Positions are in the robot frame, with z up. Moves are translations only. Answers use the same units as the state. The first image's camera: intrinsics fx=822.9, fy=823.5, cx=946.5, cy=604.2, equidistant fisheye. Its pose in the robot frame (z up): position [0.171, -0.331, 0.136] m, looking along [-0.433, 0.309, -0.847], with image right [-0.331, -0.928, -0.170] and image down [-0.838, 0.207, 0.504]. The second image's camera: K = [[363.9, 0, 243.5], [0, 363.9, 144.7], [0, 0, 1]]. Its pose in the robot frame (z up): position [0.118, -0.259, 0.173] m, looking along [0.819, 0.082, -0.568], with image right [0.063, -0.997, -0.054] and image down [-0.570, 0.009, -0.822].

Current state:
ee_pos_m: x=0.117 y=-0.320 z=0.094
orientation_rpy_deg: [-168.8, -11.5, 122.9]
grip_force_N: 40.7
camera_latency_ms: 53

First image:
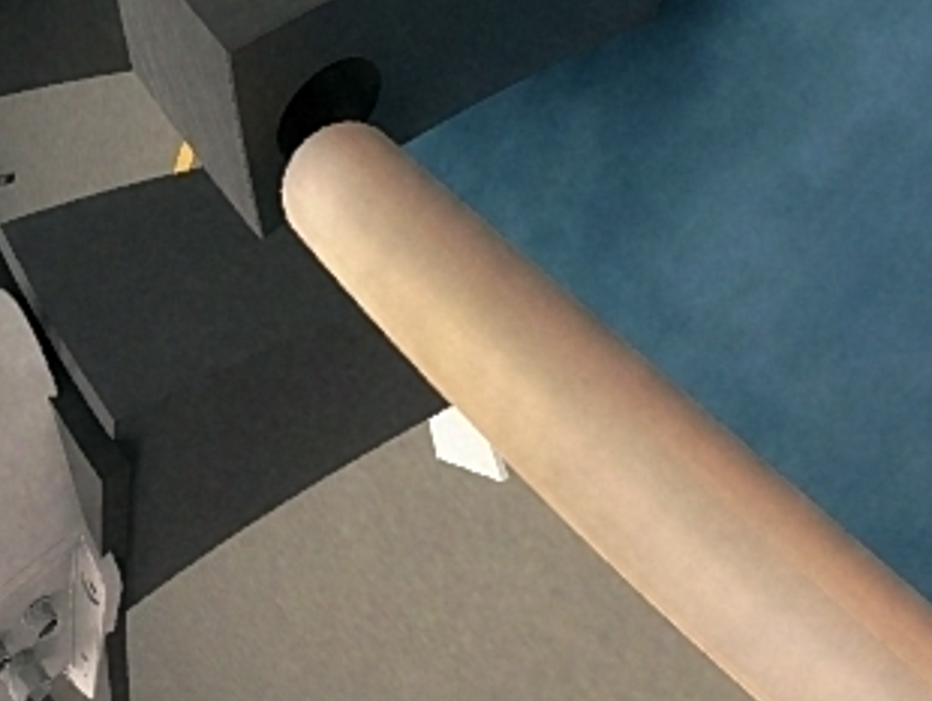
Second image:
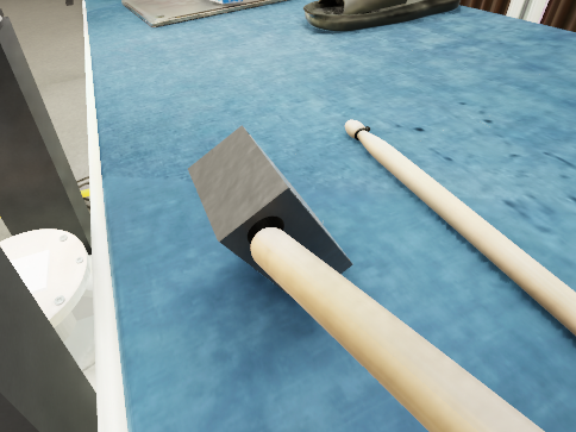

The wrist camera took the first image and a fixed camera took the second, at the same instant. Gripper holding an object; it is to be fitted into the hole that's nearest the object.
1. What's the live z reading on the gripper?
0.094 m
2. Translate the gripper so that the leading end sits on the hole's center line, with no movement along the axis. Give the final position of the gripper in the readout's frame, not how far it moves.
x=0.119 y=-0.324 z=0.091
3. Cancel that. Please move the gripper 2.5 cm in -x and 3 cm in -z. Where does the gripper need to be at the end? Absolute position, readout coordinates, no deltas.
x=0.092 y=-0.320 z=0.064
